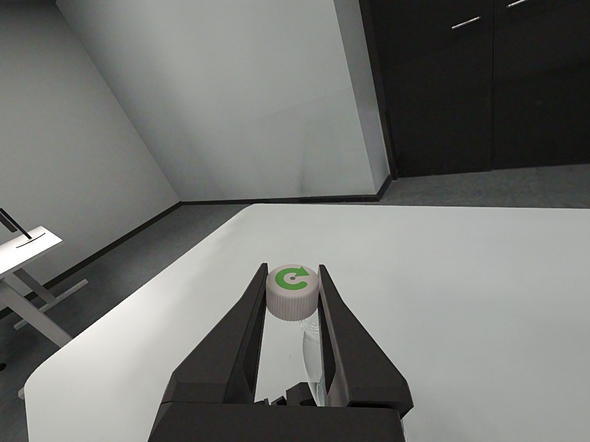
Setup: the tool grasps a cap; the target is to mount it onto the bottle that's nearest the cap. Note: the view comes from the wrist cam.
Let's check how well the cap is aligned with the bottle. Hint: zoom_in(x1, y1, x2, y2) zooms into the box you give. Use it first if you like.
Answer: zoom_in(240, 250, 360, 370)
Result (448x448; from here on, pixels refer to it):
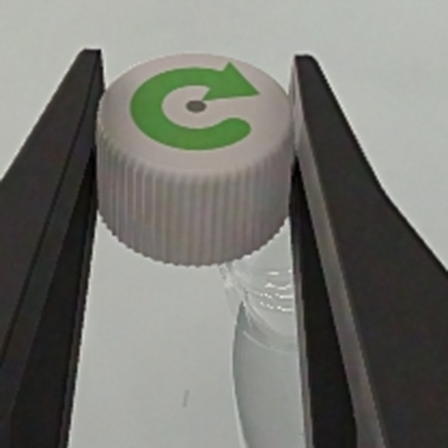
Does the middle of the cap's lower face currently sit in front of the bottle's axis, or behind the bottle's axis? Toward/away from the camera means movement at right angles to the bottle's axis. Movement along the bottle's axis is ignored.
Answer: in front
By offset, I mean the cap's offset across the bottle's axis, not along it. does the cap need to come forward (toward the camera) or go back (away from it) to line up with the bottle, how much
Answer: back, 1.2 mm
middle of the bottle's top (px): (284, 205)
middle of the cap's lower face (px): (193, 190)
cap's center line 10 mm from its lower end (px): (195, 141)
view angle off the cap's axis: 47 degrees
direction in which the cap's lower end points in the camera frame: [-0.03, 0.91, 0.42]
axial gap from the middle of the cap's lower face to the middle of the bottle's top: 13.3 mm
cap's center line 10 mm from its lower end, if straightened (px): (171, 147)
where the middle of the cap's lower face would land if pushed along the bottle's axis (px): (220, 244)
